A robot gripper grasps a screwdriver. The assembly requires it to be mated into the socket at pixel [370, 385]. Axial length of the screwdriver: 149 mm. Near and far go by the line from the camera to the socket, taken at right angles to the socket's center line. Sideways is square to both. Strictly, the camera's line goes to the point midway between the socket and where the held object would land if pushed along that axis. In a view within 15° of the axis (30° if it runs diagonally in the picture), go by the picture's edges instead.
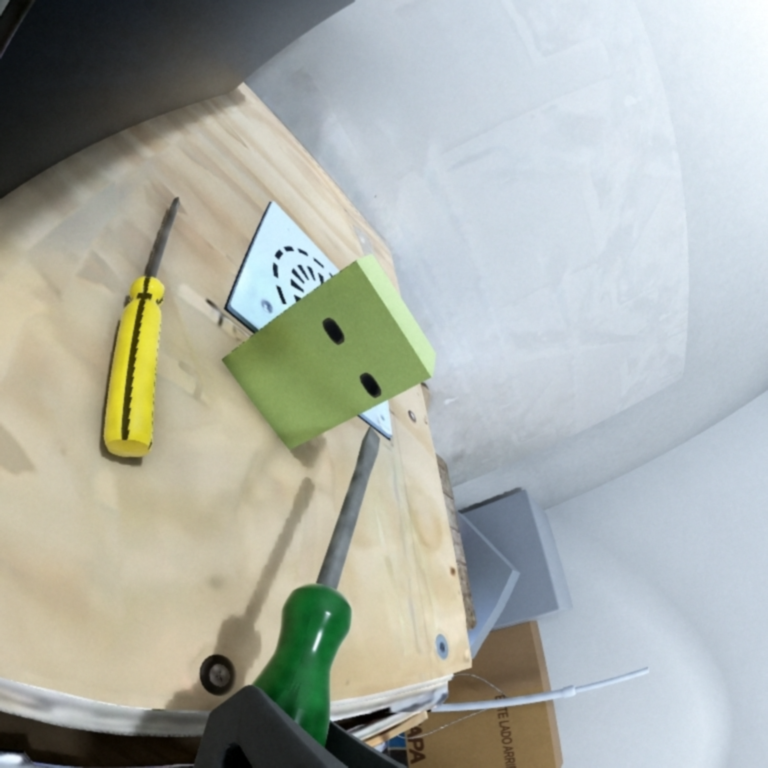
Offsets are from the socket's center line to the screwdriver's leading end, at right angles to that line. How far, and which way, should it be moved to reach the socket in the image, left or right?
9 mm left

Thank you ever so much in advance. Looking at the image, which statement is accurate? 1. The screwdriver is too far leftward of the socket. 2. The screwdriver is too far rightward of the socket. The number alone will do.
2

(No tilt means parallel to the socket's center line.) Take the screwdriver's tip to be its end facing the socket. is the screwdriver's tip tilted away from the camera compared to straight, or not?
no

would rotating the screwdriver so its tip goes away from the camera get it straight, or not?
yes

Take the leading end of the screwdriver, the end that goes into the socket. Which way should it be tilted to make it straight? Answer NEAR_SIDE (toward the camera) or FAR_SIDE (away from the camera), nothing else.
FAR_SIDE

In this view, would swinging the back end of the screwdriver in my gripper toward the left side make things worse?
No

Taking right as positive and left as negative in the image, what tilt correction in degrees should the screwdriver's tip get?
2°

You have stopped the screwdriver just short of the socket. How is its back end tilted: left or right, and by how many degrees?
Right, 2°

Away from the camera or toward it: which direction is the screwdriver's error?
Away from the camera.

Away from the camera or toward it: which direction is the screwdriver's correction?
Toward the camera.
